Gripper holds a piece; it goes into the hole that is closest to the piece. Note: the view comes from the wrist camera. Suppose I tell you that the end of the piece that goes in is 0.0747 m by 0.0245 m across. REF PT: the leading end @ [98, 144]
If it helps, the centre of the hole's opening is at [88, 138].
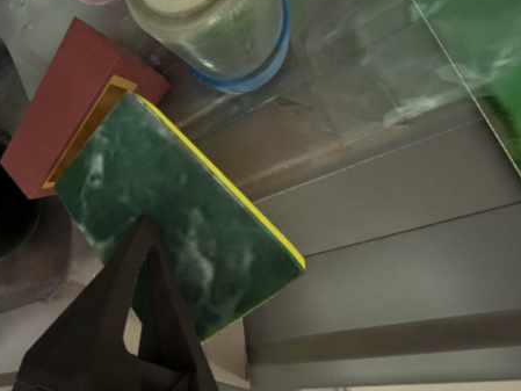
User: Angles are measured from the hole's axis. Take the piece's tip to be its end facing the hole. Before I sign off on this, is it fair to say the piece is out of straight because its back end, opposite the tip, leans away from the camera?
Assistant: No
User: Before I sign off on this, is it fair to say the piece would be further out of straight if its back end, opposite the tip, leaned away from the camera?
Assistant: No
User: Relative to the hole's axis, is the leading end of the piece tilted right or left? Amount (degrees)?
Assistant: 4.5° right
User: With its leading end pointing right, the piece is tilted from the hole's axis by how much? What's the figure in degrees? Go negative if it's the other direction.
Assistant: 4.5
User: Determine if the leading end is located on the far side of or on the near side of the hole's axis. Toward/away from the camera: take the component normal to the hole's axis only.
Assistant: near side
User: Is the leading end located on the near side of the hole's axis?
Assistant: yes
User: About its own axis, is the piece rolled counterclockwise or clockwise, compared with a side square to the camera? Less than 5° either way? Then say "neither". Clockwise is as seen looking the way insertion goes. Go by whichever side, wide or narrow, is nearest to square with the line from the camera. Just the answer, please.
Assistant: counterclockwise
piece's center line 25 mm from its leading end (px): [122, 173]
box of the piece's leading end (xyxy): [50, 87, 147, 186]
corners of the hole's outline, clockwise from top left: [110, 83], [132, 91], [72, 179], [46, 182]
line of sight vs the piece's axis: 58.6°
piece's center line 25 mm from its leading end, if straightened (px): [125, 172]
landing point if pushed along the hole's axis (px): [86, 131]
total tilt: 7.0°
